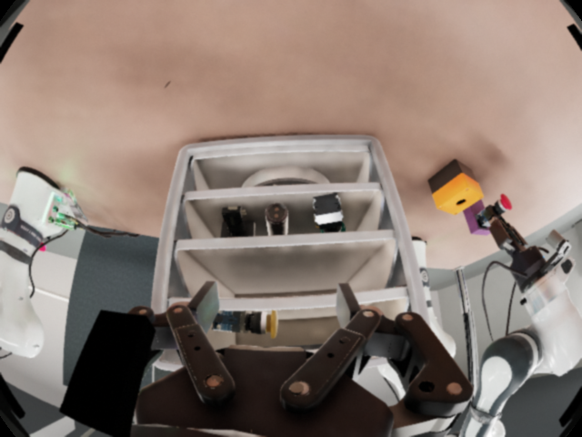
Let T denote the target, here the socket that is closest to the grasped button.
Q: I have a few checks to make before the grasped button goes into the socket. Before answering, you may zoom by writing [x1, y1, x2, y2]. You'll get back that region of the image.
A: [440, 170, 540, 270]
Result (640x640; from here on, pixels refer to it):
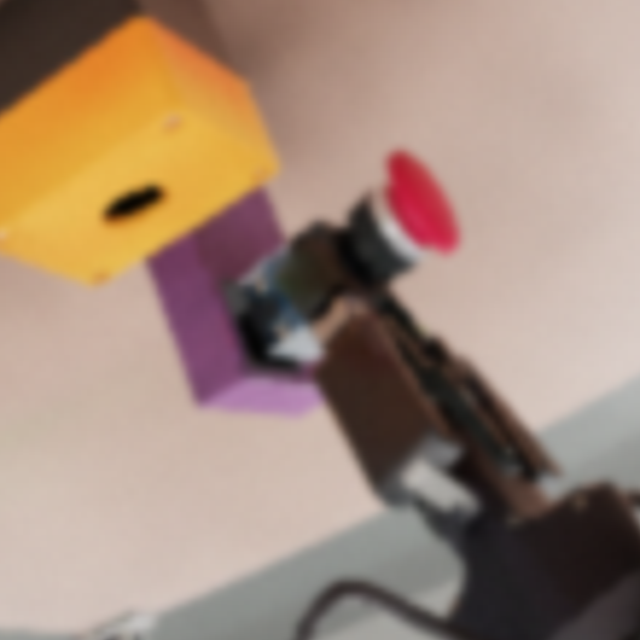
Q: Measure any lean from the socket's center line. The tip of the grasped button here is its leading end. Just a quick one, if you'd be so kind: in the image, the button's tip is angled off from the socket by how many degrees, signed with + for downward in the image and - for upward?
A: +5°
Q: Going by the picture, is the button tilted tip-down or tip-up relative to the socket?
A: tip-down
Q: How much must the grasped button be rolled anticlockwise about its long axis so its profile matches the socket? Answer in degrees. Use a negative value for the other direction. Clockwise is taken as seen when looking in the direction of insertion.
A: 1
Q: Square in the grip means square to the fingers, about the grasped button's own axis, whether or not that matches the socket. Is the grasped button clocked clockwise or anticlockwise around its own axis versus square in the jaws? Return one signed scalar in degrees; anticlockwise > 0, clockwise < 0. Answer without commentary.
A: 2
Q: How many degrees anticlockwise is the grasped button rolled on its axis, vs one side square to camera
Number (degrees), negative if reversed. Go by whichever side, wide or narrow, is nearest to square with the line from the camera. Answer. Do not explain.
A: -21
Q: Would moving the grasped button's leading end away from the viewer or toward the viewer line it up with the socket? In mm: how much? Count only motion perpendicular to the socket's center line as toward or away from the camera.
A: Can't tell exactly from this view: somewhere between 9.0 mm toward and 13.0 mm away. I'd look again from closer, or from another side.
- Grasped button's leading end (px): (271, 325)
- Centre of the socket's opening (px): (262, 326)
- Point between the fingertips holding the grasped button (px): (319, 272)
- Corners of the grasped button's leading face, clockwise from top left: (233, 286), (277, 295), (307, 365), (265, 358)
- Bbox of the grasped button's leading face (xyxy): [233, 286, 307, 365]
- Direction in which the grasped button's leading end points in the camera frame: [-0.25, 0.53, 0.81]
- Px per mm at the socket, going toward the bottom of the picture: 2.8
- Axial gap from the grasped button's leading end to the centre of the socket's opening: 1.7 mm
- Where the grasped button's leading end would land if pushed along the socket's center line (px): (268, 328)
